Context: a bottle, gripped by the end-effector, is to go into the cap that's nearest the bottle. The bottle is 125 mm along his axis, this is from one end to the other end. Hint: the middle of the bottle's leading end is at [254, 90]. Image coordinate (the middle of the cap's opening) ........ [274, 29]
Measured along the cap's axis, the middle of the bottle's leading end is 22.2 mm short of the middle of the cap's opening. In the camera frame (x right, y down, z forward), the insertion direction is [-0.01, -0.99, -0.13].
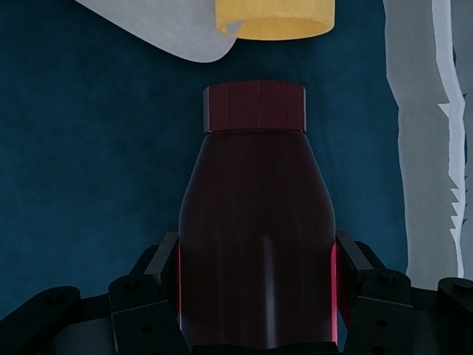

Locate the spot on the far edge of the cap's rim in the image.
[273, 39]

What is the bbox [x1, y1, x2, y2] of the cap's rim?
[223, 17, 327, 39]

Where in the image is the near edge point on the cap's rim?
[276, 17]

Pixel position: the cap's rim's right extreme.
[327, 29]

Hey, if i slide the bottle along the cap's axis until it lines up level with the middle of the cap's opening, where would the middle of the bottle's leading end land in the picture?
[254, 27]

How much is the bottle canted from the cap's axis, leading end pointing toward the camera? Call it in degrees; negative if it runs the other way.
-7

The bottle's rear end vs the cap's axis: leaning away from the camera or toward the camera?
toward

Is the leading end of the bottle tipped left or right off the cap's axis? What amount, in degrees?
1° left

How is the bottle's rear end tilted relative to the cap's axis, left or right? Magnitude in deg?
1° right

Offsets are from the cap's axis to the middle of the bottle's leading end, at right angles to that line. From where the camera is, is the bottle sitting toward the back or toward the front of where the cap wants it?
front

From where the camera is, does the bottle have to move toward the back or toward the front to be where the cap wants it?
back
